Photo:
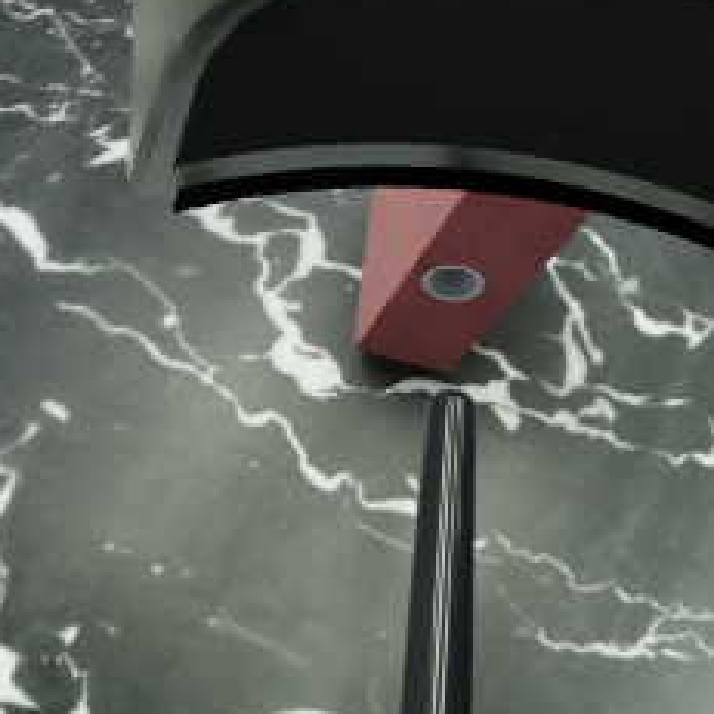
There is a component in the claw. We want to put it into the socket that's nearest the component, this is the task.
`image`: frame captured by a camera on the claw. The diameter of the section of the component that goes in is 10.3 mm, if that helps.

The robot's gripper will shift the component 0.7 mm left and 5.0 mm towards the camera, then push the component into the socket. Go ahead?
No. That move goes the wrong way. Move the component 0.7 mm left and 5.0 mm away from the camera. Then guide it straight in.

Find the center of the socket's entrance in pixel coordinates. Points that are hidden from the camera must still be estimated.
(453, 283)

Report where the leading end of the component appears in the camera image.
(452, 391)

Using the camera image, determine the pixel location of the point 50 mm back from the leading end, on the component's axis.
(439, 658)

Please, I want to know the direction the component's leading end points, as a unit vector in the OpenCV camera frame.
[0.04, -0.77, 0.63]

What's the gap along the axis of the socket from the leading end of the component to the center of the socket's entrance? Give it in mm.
28.0 mm

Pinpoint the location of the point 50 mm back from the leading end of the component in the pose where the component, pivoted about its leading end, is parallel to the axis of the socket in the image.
(440, 658)

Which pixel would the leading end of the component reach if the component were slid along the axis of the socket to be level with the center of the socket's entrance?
(457, 269)
